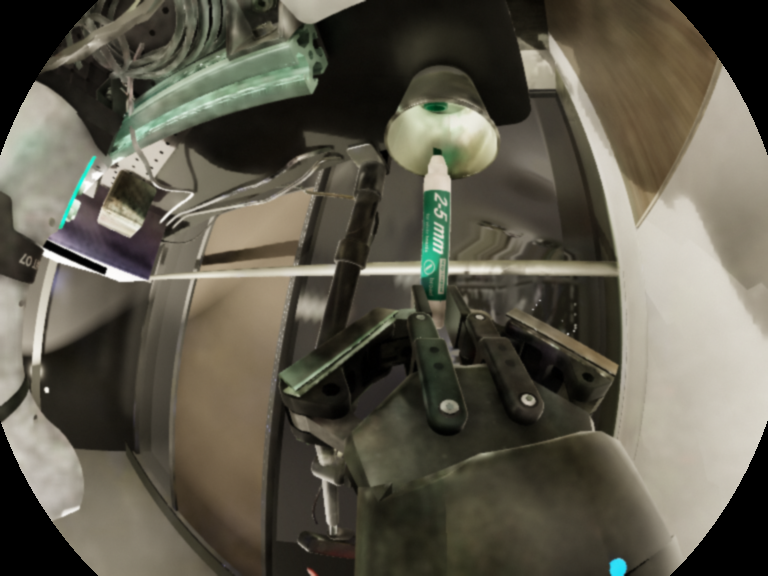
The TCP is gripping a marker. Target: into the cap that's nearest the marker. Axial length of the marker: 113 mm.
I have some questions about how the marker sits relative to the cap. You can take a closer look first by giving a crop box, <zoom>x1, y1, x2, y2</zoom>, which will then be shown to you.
<zoom>360, 70, 500, 210</zoom>
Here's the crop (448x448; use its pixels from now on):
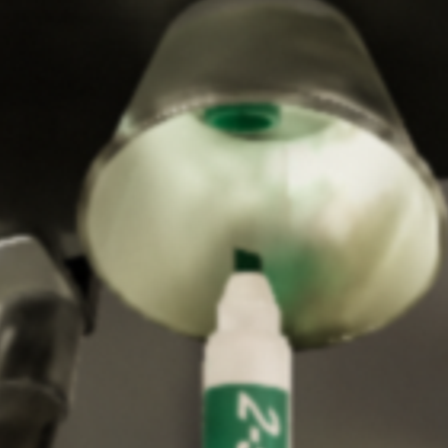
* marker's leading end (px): (245, 249)
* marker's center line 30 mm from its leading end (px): (244, 390)
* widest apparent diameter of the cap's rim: 59 px
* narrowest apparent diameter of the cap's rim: 17 px
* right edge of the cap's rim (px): (272, 123)
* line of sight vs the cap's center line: 72°
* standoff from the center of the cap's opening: 3.0 cm
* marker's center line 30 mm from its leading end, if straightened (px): (245, 395)
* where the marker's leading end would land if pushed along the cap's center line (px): (242, 112)
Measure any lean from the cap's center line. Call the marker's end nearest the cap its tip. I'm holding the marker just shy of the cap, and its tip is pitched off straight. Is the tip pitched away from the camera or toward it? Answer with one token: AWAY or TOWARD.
AWAY
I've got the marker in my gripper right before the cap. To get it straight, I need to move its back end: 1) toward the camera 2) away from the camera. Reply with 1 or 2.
2
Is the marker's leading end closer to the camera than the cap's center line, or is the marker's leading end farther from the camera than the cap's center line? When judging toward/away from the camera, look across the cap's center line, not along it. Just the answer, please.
closer
